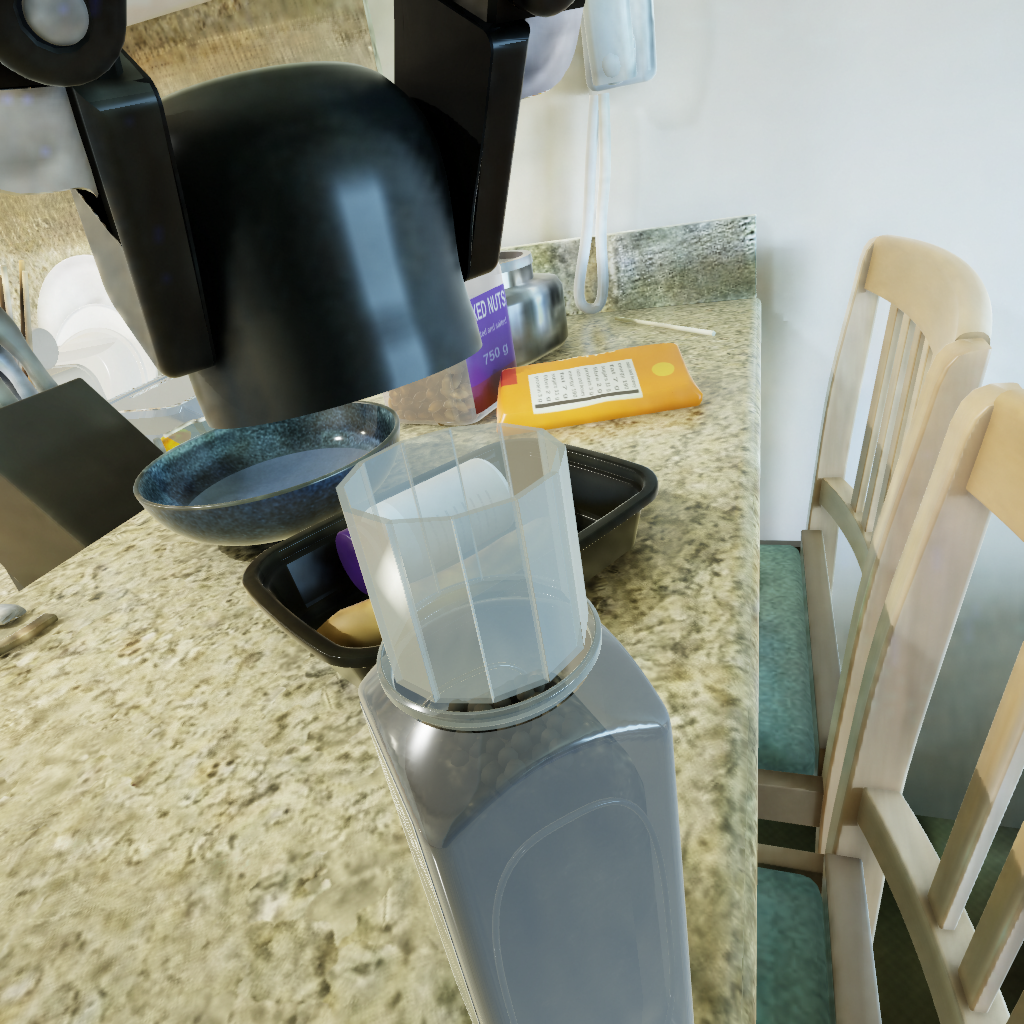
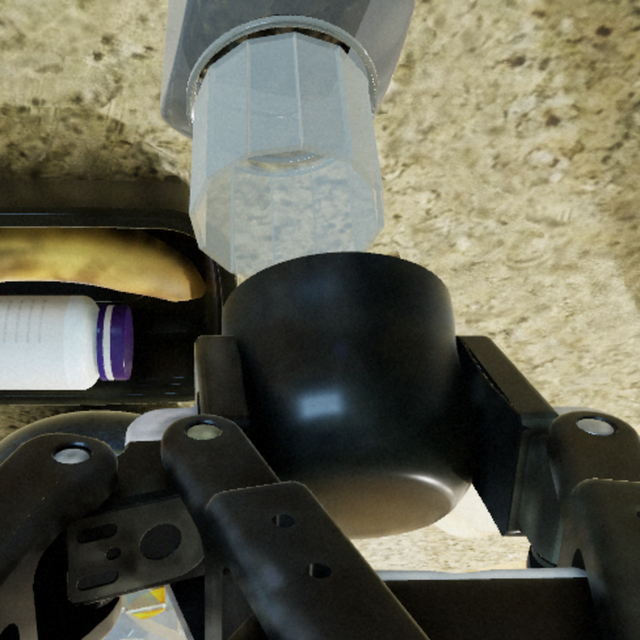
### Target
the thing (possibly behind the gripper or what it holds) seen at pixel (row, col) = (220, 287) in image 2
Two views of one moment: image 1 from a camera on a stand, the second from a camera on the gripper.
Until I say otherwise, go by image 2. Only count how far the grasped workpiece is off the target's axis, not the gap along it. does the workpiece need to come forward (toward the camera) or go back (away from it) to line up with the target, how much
forward, 11.3 mm
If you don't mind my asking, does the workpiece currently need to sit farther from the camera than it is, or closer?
closer
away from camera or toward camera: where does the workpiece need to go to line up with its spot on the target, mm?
toward camera, 11.3 mm
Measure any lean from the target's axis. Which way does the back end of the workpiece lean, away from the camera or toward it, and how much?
Away from the camera, 7 degrees.
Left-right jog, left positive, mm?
8.3 mm
